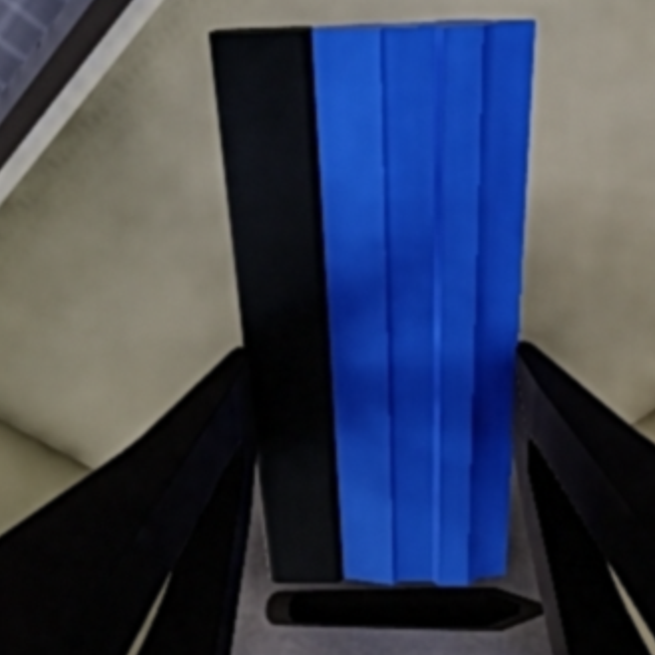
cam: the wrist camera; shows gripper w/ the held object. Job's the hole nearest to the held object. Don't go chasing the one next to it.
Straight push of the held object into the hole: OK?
No. Tilt the held object's back end 6.9° toward the viewer, pivoting on its leading end. Shift the held object 3.3 mm to the right. Then slide it straight in.
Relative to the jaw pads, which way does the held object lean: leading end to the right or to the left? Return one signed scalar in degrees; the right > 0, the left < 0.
0.1
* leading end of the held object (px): [385, 572]
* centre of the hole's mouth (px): [404, 608]
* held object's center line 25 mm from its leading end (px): [382, 463]
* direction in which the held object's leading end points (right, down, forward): [0.04, 0.94, 0.35]
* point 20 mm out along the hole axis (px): [404, 540]
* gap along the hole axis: 11.2 mm
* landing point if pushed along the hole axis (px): [386, 608]
